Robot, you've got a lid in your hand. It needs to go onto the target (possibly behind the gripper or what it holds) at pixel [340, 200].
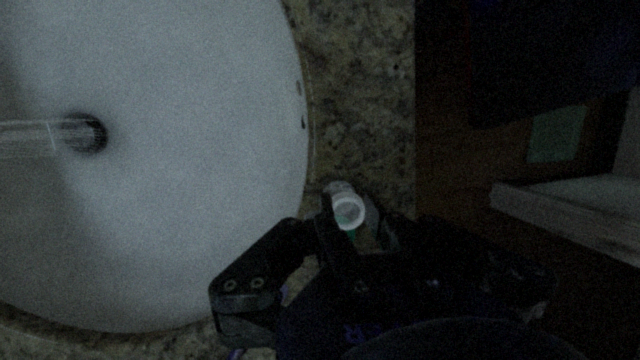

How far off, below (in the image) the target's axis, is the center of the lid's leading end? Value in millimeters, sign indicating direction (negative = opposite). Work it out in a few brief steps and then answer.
Leading end at (345, 209), target at (340, 200)
Gap along the axis ≈ 8.7 mm
Pushed straight on, it lands at (342, 205)
Its miss has a component of 5.3 px down in the image
Scale that way ≈ 1.1 px/mm
Offset = 5.3 / 1.1 = 4.8 mm
So: +4.8
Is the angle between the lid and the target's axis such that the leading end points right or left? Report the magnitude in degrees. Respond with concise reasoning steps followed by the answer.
Leading end at (345, 209)
10 mm back along its center line: (347, 215)
If it were straight, that would be at (348, 213)
The difference has a component of 0.8 px left
At about 1.25 px/mm, that's 0.8 / 1.25 = 0.6 mm
Its back end leans asin(0.6 / 10) = 3° that way, so its leading end points right
So: Right, 3°
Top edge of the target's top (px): (340, 185)
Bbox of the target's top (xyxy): [324, 185, 355, 215]
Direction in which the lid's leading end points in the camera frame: [-0.06, -0.35, 0.94]
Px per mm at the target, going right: 1.1
